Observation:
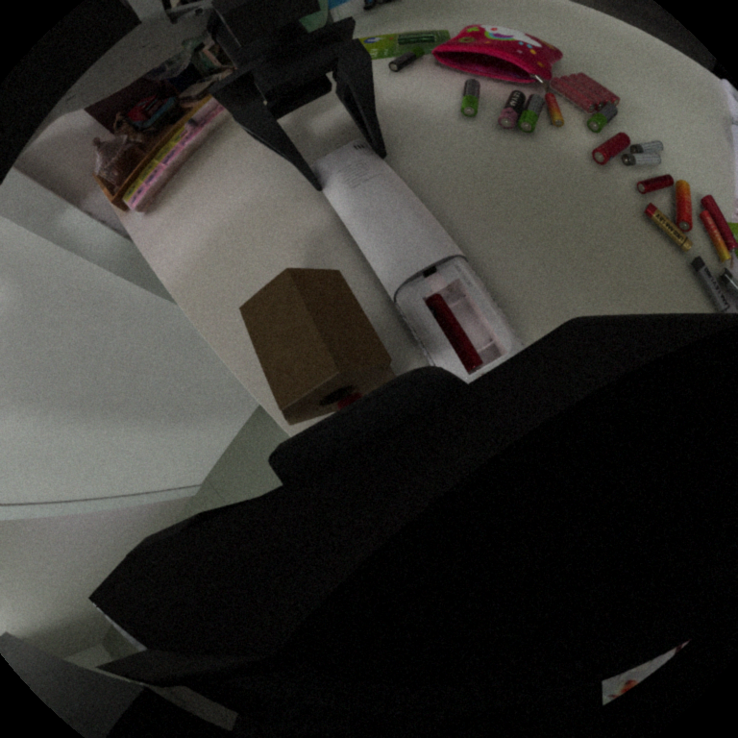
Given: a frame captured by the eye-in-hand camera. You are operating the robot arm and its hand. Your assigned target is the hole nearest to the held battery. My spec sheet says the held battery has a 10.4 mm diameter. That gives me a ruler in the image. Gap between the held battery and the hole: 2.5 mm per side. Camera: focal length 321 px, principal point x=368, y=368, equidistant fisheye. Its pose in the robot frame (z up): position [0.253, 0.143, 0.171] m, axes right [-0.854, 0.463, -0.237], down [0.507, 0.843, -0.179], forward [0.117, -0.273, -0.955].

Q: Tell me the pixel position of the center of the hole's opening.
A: x=337, y=395
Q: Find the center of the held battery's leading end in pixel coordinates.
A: x=348, y=398
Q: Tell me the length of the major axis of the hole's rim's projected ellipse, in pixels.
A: 41
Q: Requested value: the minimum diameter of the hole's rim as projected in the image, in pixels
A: 10
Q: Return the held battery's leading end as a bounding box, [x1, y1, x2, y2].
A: [335, 391, 361, 405]
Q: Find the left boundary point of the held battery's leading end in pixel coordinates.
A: x=335, y=405
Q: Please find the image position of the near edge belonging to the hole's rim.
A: x=334, y=391
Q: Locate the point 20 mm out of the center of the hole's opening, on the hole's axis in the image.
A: x=362, y=444
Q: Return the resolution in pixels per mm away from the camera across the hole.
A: 0.7
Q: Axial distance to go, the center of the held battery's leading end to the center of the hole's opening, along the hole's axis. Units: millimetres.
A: 3.3 mm
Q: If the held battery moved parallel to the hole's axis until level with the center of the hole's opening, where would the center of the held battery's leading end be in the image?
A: x=344, y=390
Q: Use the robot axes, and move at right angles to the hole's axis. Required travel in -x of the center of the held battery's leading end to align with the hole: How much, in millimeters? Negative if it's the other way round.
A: -3.5
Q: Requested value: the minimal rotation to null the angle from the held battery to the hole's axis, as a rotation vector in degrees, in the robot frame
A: [-4, 0, -1]
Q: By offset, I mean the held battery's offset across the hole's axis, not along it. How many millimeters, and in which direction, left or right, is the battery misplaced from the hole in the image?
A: 3.2 mm, right
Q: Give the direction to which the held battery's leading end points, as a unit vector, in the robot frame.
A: [0.02, -1.00, -0.07]
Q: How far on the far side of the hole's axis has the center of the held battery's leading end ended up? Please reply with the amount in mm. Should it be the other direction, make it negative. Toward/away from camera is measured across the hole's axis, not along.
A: -1.8
